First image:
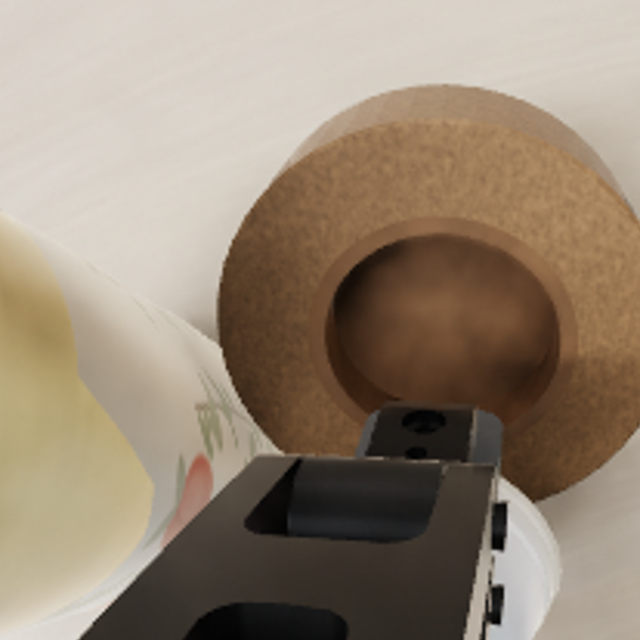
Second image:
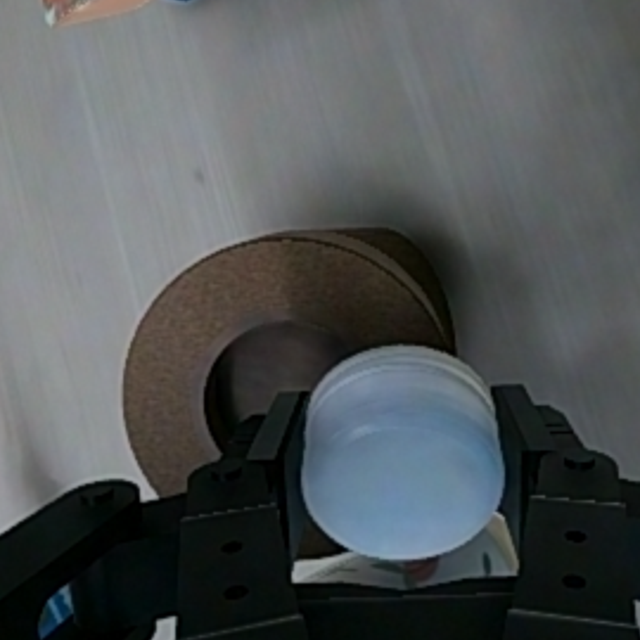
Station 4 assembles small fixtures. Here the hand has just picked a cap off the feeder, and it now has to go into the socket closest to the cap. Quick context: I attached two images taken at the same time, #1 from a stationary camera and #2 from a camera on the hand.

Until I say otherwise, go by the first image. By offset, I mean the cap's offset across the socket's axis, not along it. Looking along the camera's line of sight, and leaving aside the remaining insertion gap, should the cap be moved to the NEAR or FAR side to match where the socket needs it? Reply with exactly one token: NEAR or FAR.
NEAR

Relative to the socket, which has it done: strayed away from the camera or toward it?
away

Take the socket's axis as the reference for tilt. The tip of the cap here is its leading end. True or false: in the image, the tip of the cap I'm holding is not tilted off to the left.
True

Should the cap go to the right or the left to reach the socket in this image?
The left

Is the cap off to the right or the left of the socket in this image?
The right
